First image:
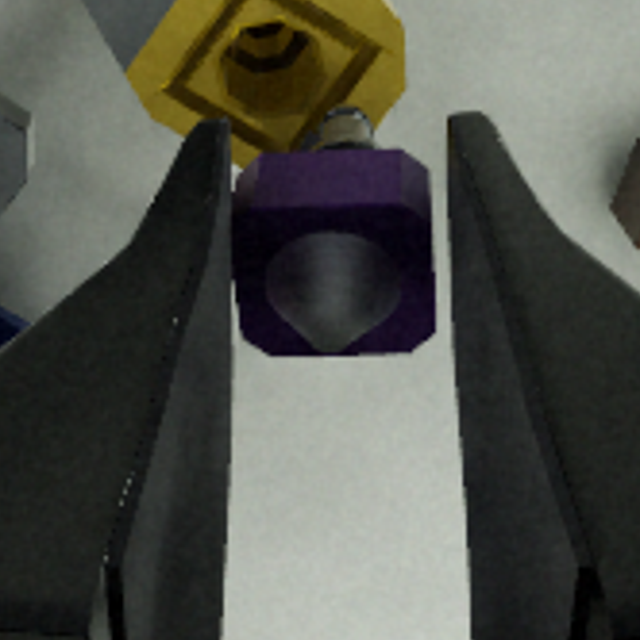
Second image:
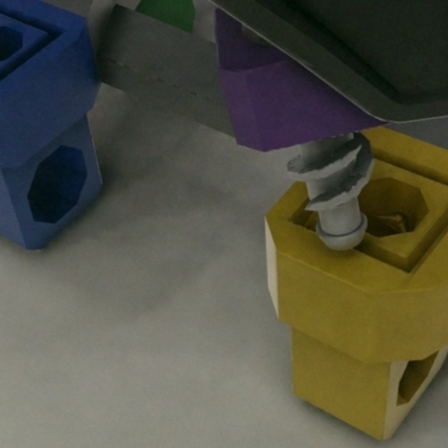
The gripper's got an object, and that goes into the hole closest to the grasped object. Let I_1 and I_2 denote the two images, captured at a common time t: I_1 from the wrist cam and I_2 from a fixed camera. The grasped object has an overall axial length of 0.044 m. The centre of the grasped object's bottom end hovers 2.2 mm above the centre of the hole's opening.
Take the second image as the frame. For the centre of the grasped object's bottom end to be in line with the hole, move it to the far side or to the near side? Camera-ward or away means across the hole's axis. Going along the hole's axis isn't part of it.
Far side

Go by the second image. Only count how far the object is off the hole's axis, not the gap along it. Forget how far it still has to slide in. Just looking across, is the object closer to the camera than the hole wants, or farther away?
closer

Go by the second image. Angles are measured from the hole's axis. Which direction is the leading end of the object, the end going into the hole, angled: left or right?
right

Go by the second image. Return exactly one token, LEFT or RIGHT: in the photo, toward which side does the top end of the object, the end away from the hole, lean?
LEFT

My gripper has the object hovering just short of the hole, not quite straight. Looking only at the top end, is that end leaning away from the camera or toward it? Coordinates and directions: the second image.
Away from the camera.

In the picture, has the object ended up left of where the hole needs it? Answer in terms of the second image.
Yes

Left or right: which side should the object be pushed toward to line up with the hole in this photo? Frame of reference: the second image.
right

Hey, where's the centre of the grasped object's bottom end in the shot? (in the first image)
(345, 120)

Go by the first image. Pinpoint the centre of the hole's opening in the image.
(270, 69)

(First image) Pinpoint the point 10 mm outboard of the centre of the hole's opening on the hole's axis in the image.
(274, 98)

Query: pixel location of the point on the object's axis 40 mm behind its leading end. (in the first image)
(330, 319)

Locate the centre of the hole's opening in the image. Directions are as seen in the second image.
(384, 202)

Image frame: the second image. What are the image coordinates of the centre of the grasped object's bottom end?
(344, 239)

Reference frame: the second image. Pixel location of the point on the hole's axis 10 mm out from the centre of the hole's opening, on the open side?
(388, 150)

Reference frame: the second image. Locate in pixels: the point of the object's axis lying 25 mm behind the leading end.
(314, 82)

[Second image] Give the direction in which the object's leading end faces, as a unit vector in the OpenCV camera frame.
[0.27, 0.73, 0.62]

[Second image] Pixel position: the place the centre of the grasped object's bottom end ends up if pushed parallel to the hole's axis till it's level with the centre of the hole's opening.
(343, 250)

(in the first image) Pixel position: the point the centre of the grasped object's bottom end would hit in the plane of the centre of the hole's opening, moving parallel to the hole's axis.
(343, 113)

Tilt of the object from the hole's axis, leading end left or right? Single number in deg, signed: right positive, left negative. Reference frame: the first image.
10
